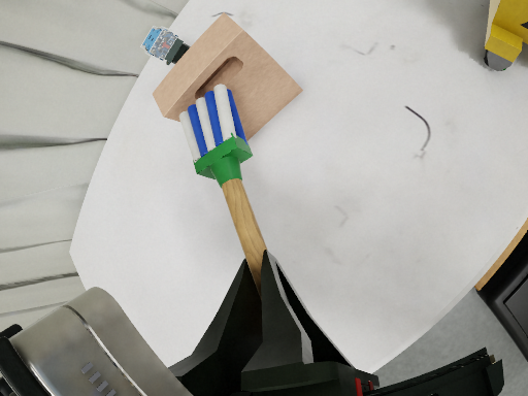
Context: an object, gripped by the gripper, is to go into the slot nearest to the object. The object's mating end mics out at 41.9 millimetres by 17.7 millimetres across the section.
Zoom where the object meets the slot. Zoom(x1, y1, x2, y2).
zoom(60, 0, 350, 290)
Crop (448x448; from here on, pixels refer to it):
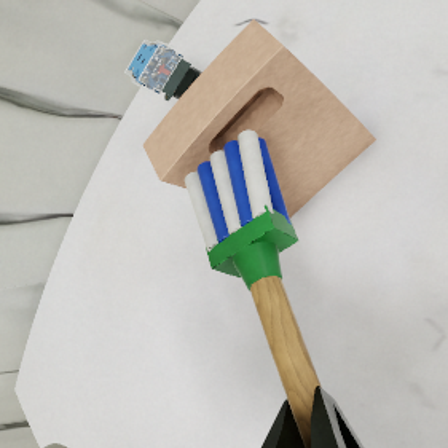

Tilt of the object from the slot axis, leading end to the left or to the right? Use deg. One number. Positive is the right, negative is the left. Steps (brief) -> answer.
Leading end at (223, 159)
50 mm back along its center line: (253, 248)
If it were straight, that would be at (275, 238)
The difference has a component of 23.1 px to the left
At about 2.47 px/mm, that's 23.1 / 2.47 = 9.4 mm
Its rear end leans asin(9.4 / 50) = 11° that way, so its leading end points to the right
Answer: +11

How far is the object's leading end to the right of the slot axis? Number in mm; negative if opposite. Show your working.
Leading end at (223, 159), slot at (245, 123)
Gap along the axis ≈ 11.2 mm
Pushed straight in, it lands at (214, 145)
Its miss has a component of 38.2 px to the left
Scale that way ≈ 2.1 px/mm
Offset = 38.2 / 2.1 = 18.2 mm
Answer: -18.2

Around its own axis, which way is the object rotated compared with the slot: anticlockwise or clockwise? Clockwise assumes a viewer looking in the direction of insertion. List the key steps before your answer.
Across its leading end, its midline runs from (191, 185) to (258, 133)
Matched to the slot, that would run from (193, 186) to (257, 132)
So it's rolled about 4° clockwise
Answer: Clockwise

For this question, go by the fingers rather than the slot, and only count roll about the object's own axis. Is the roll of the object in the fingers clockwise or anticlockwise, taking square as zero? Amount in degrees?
Clockwise, 1 deg
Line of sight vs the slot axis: 47 deg
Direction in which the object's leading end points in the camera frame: [-0.35, -0.88, 0.31]
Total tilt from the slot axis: 11 deg
